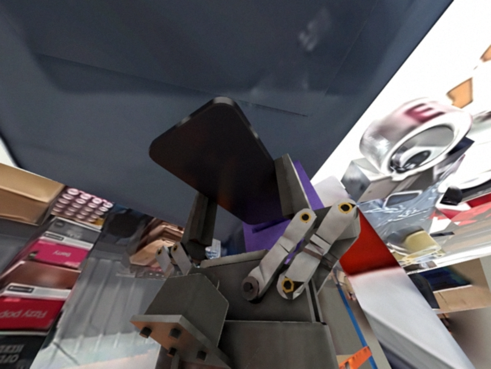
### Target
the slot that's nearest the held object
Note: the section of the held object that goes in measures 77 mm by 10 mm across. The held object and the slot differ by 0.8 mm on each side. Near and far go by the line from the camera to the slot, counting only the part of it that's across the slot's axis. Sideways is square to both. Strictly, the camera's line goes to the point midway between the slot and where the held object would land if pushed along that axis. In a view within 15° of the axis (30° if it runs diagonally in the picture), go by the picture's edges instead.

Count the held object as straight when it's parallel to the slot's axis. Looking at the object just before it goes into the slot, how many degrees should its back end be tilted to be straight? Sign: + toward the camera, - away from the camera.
-2°
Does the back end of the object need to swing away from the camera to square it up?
Yes
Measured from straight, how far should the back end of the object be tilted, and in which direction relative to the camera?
2°, away from the camera
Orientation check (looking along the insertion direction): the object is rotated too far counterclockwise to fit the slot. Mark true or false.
False
